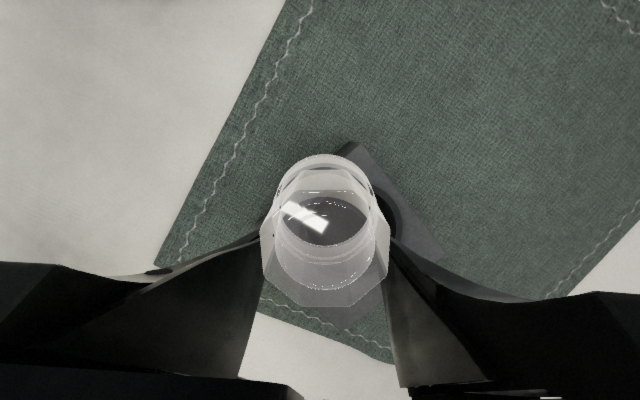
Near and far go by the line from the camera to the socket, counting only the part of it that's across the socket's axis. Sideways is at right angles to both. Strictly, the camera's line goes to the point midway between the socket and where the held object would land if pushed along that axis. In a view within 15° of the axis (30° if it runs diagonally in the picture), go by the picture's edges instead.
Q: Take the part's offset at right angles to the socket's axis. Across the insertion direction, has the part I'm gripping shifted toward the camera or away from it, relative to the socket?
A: It has shifted toward the camera.

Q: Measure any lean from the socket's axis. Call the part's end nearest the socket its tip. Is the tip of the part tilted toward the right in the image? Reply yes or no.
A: yes

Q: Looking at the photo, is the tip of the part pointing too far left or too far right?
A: It's pointing too far right.

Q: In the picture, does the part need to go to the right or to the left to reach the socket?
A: It needs to go to the right.

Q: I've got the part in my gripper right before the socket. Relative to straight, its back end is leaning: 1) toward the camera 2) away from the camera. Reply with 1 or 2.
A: 1

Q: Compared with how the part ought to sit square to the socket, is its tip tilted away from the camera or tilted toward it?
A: Away from the camera

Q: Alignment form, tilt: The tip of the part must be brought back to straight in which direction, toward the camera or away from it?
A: The tip must be brought back 3° toward the camera.
